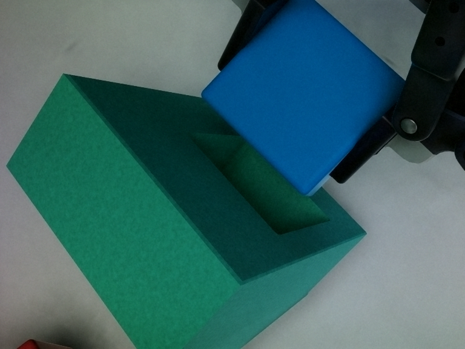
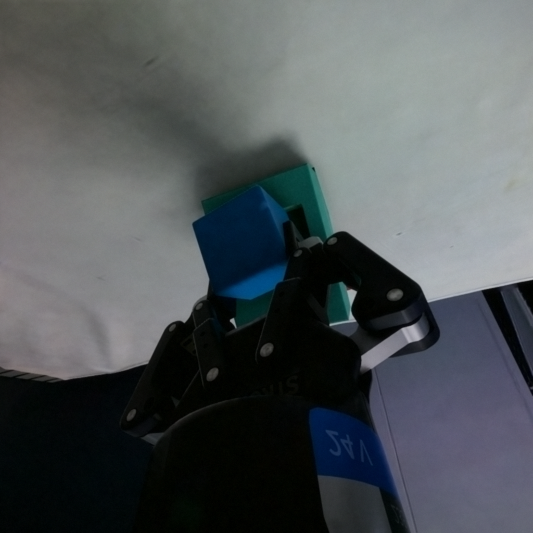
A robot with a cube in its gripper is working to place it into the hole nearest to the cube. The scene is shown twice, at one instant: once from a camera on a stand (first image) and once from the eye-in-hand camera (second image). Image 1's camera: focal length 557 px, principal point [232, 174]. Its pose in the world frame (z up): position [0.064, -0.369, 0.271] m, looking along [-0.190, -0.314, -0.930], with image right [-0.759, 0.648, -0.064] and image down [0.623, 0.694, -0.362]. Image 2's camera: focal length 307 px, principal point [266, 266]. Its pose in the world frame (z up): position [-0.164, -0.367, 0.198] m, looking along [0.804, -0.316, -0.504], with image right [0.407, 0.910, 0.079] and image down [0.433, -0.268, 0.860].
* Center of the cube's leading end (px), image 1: [259, 151]
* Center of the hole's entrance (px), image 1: [262, 178]
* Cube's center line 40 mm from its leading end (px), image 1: [334, 73]
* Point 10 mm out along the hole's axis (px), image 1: [278, 159]
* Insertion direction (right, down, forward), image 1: [-0.59, 0.72, 0.36]
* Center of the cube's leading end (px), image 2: [268, 255]
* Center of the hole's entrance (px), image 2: [277, 246]
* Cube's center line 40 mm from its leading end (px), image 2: [242, 243]
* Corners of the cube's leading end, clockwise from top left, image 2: [229, 240], [285, 209], [312, 271], [250, 300]
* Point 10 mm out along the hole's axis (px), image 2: [274, 247]
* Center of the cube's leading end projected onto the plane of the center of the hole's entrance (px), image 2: [271, 254]
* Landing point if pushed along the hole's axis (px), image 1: [245, 167]
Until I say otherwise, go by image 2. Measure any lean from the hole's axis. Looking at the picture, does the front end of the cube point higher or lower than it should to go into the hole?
lower
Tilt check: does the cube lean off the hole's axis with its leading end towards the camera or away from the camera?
Towards
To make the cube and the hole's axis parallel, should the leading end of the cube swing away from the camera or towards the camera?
Away
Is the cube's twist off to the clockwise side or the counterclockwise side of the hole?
counterclockwise
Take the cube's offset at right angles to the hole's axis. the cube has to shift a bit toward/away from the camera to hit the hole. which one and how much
toward, 6.5 mm
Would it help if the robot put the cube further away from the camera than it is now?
No
